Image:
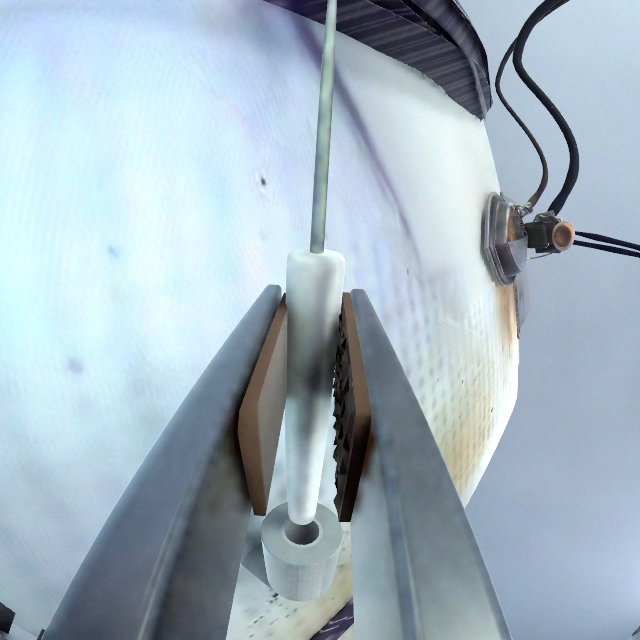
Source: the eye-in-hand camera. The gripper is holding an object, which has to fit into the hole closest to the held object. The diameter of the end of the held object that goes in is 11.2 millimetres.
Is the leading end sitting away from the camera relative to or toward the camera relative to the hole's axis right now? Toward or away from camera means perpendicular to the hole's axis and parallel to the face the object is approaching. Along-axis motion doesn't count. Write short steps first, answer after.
Leading end at x=301, y=515, hole at x=302, y=530
Gap along the axis ≈ 7.4 mm
Pushed straight in, it lands at x=301, y=525
Its miss has a component of 4.9 px away from the camera
Scale that way ≈ 2.06 px/mm
Offset = 4.9 / 2.06 = 2.4 mm
Answer: Away
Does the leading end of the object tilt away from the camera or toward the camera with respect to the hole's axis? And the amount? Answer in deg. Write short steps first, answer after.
Leading end at x=301, y=515
50 mm back along its center line: x=306, y=419
If it were straight, that would be at x=305, y=416
The difference has a component of 2.5 px toward the camera
At about 2.24 px/mm, that's 2.5 / 2.24 = 1.1 mm
Its tail end leans asin(1.1 / 50) = 1° that way, so its leading end points away from the camera
Answer: 1° away
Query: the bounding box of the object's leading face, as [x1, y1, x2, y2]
[288, 505, 314, 526]
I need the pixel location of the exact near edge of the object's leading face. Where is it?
x=301, y=526
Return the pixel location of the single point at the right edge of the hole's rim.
x=319, y=531
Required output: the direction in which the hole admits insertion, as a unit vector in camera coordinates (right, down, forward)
[-0.06, 0.92, 0.38]
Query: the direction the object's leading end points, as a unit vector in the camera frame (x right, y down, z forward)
[-0.06, 0.91, 0.40]
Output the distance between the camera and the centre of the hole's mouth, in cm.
13.7 cm
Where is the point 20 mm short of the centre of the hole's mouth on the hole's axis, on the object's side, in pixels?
x=303, y=501
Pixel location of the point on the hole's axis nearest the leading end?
x=302, y=520
